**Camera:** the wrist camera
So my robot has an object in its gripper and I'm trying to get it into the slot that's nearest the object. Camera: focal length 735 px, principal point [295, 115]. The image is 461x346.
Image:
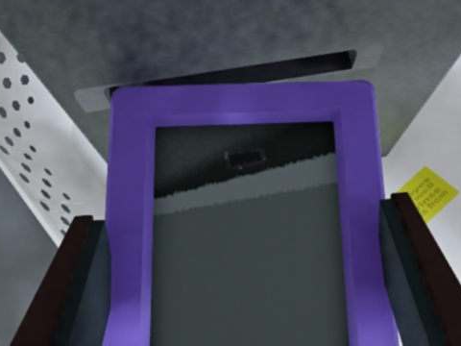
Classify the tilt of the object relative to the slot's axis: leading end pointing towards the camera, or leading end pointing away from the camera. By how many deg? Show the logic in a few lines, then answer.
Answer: If it were straight, the object would be seen about 71° from end-on
It's seen about 66° from end-on
Its tail end leans 71 - 66 = 5° towards the camera, so its leading end points away from the camera
Answer: Away, 5°
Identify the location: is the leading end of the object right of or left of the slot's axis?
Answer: Right
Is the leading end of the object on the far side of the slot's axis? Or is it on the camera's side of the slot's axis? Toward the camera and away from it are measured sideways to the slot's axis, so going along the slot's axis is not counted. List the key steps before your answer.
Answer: Leading end at [244, 90], slot at [233, 78]
Gap along the axis ≈ 7.7 mm
Pushed straight in, it lands at [239, 64]
Its miss has a component of 12.5 px towards the camera
Scale that way ≈ 1.23 px/mm
Offset = 12.5 / 1.23 = 10.2 mm
Answer: Camera's side
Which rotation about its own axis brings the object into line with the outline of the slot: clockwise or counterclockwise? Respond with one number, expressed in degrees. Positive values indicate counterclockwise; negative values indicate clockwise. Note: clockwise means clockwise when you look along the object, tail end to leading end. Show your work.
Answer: Across its leading end, its midline runs from [115, 94] to [371, 86]
Matched to the slot, that would run from [115, 93] to [371, 87]
So it's rolled about 1° counterclockwise
Answer: -1
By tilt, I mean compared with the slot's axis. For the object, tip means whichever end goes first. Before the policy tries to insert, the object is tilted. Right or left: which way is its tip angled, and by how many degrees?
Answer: Right, 8 degrees
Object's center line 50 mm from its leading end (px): [248, 273]
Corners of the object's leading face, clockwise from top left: [110, 83], [374, 75], [368, 96], [120, 104]
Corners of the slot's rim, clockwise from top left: [100, 88], [359, 48], [351, 68], [111, 106]
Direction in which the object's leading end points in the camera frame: [-0.05, -0.93, 0.37]
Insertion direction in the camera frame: [-0.18, -0.94, 0.28]
